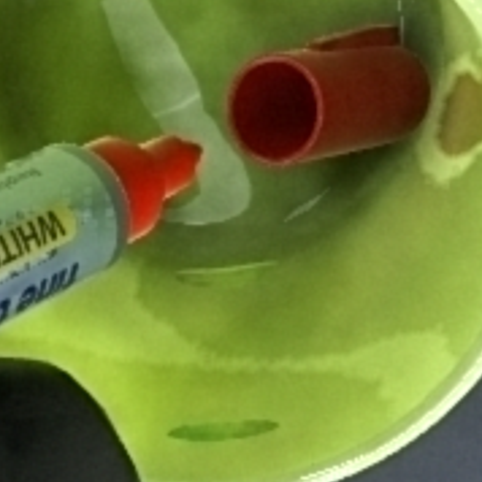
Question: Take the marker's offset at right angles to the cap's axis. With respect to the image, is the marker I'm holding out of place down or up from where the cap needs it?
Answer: down
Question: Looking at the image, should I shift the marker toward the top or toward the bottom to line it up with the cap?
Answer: Shift it toward the top of the image.
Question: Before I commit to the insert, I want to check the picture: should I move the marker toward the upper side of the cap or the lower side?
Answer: Move it toward the upper side in the picture.
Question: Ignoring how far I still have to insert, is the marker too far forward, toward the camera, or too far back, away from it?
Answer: It's too far forward.
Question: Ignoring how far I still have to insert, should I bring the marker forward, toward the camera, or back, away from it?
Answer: I should bring it back.
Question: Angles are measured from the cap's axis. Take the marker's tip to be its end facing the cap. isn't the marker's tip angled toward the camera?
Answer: yes
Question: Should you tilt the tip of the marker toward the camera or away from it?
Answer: away
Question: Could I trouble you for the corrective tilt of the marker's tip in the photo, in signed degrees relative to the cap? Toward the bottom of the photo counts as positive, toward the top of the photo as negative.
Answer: +10°
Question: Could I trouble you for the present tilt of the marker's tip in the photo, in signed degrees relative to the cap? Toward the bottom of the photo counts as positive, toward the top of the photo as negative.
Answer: -10°
